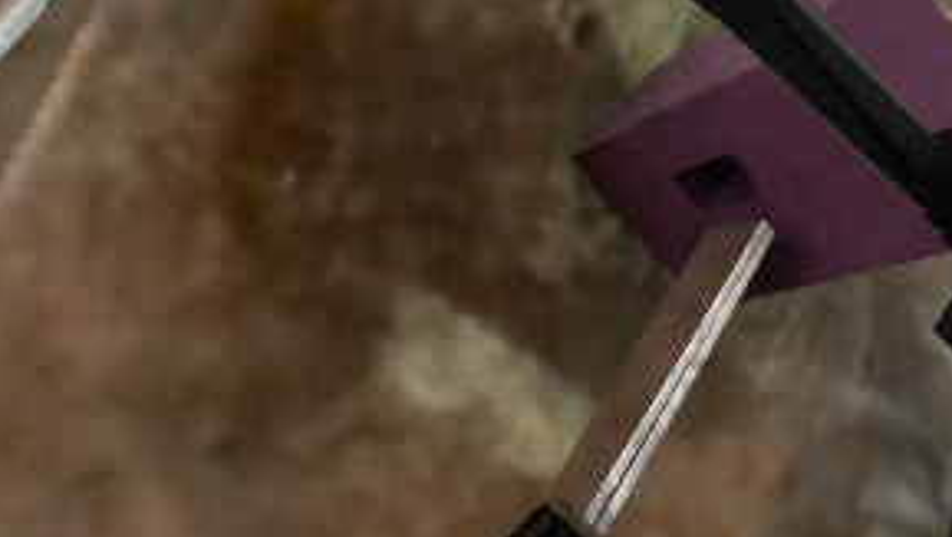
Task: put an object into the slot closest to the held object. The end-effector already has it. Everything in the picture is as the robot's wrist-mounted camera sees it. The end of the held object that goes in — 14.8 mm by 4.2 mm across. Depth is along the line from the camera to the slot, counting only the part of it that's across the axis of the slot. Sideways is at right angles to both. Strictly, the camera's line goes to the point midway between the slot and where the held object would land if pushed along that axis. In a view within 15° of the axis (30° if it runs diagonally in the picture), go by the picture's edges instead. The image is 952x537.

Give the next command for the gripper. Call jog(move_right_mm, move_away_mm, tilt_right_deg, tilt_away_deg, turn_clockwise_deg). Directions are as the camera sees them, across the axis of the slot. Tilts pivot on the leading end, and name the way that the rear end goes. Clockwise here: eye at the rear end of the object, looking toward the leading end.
jog(-8.9, 4.6, -7, -1, -10)
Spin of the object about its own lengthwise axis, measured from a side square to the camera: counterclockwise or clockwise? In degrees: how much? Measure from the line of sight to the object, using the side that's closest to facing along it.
Clockwise, 33 degrees
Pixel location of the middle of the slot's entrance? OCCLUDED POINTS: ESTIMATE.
(715,183)
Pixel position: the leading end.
(742,229)
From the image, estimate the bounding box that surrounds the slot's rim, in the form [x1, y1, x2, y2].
[671, 152, 763, 213]
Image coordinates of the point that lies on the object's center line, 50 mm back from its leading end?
(602,467)
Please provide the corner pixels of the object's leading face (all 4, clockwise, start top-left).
(707,225), (765,217), (778,233), (720,240)
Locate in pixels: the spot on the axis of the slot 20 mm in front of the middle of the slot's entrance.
(653,256)
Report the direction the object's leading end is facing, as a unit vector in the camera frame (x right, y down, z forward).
[0.45, -0.69, 0.57]
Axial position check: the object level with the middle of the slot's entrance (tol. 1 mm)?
No
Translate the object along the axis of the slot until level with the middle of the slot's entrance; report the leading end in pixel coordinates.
(762,204)
